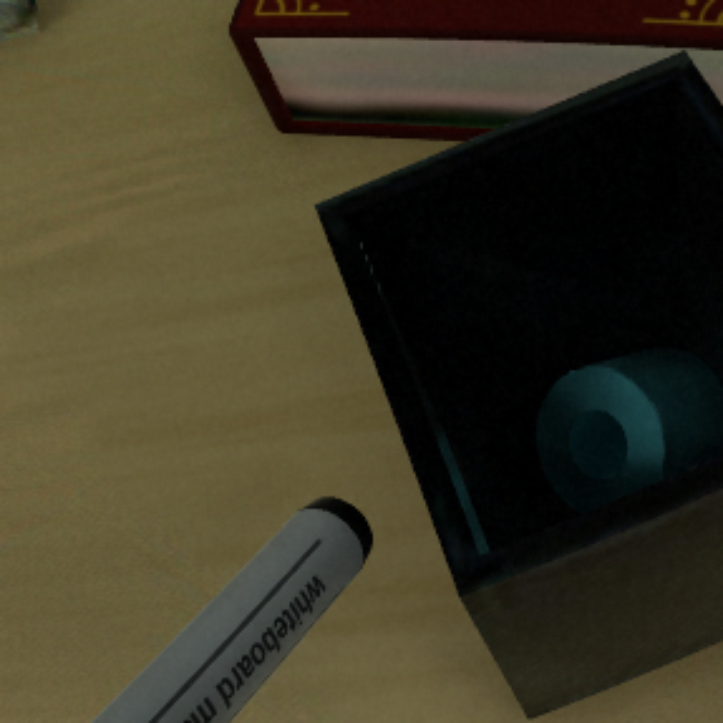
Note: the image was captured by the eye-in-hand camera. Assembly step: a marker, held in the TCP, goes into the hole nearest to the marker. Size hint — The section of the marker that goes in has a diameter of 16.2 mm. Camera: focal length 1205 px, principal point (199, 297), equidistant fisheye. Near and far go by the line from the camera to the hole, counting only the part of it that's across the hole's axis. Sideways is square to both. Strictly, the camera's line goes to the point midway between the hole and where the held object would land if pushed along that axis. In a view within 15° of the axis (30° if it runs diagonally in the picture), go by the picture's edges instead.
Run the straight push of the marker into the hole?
No. Tilt the marker's back end 22° toward the top of the picture and 8° away from the viewer, pivoting on its leading end. Shift the marker 1.0 mm toward the bottom of the picture and 2.8 mm away from the viewer. Then slide it straight in.
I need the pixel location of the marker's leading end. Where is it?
(340, 526)
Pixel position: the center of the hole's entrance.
(597, 444)
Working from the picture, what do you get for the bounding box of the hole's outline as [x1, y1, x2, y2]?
[569, 409, 627, 479]
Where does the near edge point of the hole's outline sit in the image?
(625, 434)
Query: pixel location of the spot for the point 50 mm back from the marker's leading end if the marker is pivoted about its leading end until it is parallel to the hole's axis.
(121, 593)
